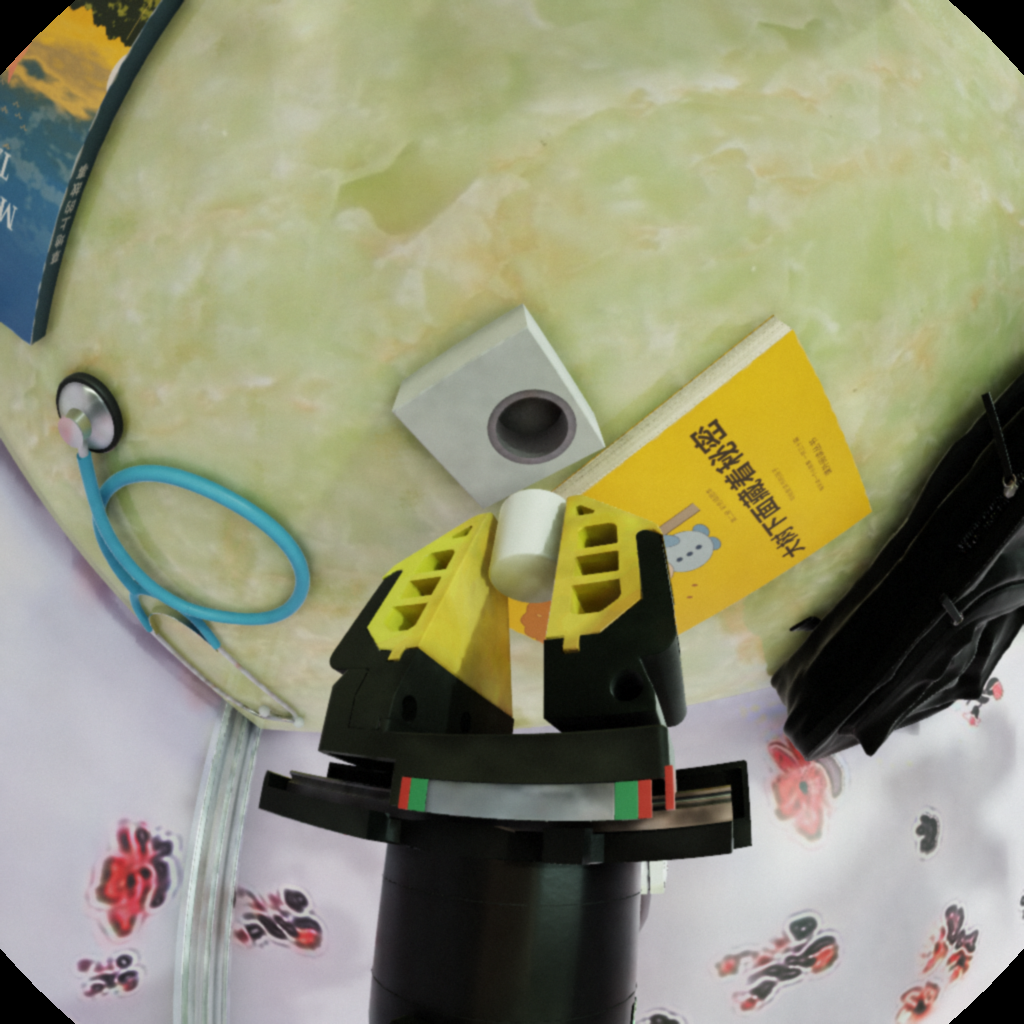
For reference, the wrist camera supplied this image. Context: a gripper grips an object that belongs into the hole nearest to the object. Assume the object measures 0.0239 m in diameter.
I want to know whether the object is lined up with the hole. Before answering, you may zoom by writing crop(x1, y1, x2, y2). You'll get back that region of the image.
crop(390, 310, 660, 580)
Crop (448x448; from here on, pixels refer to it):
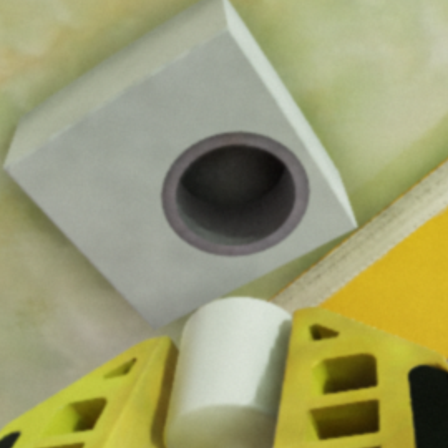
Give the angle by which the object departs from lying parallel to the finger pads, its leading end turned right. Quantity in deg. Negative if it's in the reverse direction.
0
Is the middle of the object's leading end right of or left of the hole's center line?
left
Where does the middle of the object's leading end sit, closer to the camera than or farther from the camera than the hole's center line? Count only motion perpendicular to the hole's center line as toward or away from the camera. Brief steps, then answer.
Leading end at (243, 343), hole at (235, 197)
Gap along the axis ≈ 29.6 mm
Pushed straight in, it lands at (233, 252)
Its miss has a component of 54.5 px farther from the camera
Scale that way ≈ 3.75 px/mm
Offset = 54.5 / 3.75 = 14.5 mm
Final answer: farther
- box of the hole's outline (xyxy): [176, 144, 295, 245]
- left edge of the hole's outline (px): (176, 205)
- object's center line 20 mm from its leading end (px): (235, 422)
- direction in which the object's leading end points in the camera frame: [0.11, -0.69, 0.72]
